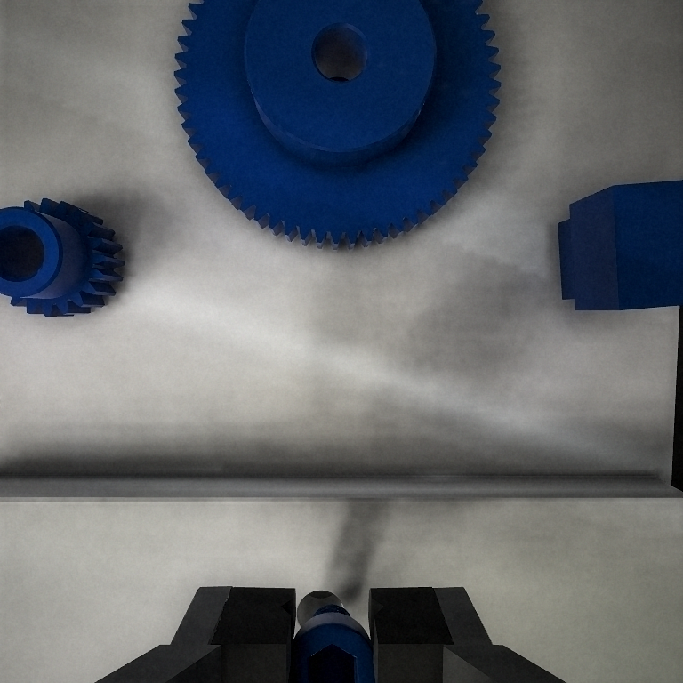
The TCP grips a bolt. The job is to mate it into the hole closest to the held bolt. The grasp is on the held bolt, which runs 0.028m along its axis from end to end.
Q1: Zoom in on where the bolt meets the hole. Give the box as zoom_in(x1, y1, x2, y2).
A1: zoom_in(300, 523, 460, 683)
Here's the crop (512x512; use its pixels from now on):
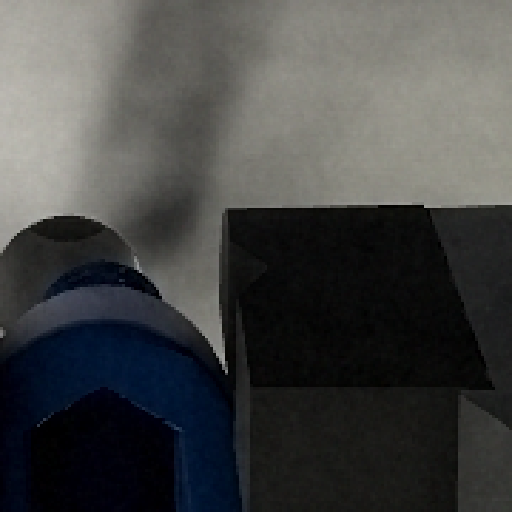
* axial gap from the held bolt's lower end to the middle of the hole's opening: 0.005 m
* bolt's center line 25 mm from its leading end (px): [102, 461]
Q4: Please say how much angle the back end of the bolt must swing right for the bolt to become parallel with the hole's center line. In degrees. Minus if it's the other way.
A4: 0.6
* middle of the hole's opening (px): [67, 289]
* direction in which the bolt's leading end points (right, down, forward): [-0.02, 0.28, 0.96]
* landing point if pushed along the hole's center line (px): [100, 290]
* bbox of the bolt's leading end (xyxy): [32, 258, 171, 413]
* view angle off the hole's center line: 29.7°
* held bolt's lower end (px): [102, 335]
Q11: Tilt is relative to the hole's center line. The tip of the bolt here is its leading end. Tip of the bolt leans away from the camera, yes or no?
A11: Yes
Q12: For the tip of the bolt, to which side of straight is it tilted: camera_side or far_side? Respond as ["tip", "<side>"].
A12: ["tip", "far_side"]
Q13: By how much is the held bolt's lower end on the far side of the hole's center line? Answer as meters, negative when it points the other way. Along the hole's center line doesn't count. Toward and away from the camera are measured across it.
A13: 0.000
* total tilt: 19.5°
